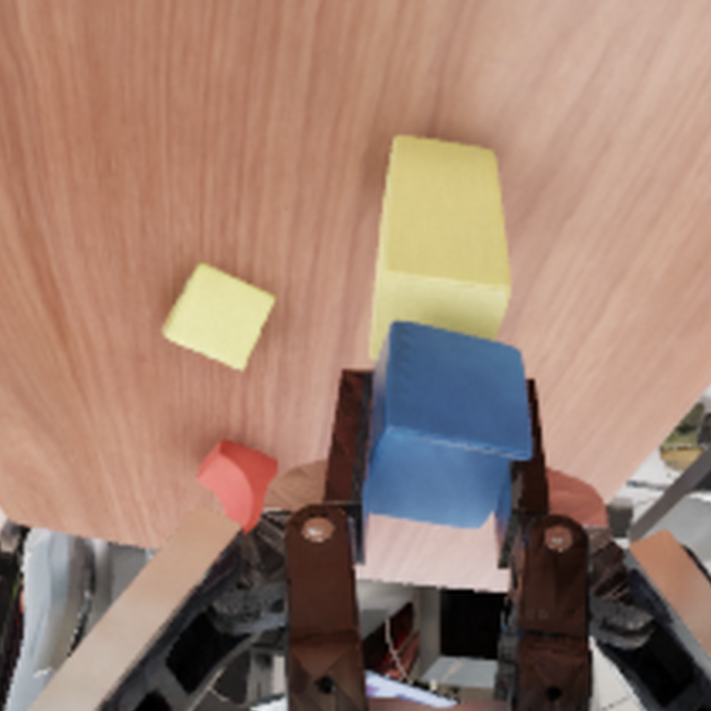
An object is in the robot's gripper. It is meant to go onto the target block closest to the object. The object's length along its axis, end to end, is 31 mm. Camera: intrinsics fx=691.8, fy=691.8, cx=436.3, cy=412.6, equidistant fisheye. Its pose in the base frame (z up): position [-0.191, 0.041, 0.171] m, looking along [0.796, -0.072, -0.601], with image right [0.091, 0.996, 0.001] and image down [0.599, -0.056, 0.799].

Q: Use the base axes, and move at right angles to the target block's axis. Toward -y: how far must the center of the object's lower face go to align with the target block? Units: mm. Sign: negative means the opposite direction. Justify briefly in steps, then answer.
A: Move to the right ≈ -0.3 mm, along [0.09, 1.00, 0.00]
Move further from the camera ≈ -7.3 mm, along [1.00, -0.09, 0.00]
y: -0.3 × 1.0 + -7.3 × -0.09 = 0.4 mm
=> -0.4
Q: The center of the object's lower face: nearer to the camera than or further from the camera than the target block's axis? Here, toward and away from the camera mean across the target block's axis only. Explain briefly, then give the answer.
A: Leading end at (438, 375), target block at (436, 329)
Gap along the axis ≈ 7.8 mm
Pushed straight on, it lands at (438, 350)
Its miss has a component of 21.3 px further from the camera
Scale that way ≈ 2.92 px/mm
Offset = 21.3 / 2.92 = 7.3 mm
=> further
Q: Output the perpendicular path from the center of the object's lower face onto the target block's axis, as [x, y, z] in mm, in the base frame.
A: [-7.3, 0.4, 0.0]
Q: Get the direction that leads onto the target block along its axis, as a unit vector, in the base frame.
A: [0.00, 0.00, -1.00]
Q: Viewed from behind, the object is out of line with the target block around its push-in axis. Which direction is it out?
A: Clockwise
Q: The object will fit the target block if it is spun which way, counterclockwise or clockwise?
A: counterclockwise
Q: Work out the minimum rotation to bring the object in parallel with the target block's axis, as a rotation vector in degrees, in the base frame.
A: [0, 3, 0]
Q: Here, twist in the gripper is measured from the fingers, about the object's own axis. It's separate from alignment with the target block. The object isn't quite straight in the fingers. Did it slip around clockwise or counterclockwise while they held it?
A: It slipped around clockwise, 14 degrees.
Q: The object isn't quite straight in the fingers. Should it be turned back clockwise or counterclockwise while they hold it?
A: It should be turned back counterclockwise, 14 degrees.
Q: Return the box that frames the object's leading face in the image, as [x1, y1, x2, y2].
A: [359, 313, 523, 427]
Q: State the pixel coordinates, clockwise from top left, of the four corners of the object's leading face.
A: (392, 313), (523, 345), (476, 427), (359, 403)
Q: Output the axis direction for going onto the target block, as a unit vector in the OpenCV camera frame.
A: [0.00, -0.80, 0.60]
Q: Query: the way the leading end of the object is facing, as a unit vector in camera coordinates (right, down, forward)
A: [0.00, -0.76, 0.65]
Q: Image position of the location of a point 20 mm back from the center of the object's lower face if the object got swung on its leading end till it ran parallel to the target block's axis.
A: (438, 447)
